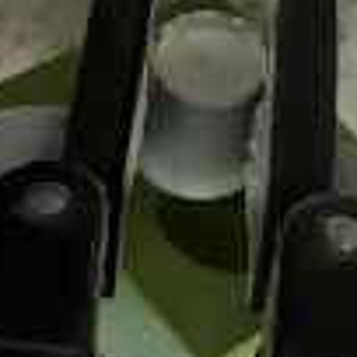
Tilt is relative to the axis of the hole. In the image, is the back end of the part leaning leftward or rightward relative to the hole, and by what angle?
Leftward, 7°

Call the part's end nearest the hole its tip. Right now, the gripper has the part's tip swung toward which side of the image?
Right

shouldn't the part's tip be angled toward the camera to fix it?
yes

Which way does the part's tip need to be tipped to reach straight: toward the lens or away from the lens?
Toward the lens, by 7°.

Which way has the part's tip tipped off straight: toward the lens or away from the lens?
Away from the lens, by 7°.

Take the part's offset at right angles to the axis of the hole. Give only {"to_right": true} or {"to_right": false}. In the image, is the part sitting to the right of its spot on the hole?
{"to_right": false}
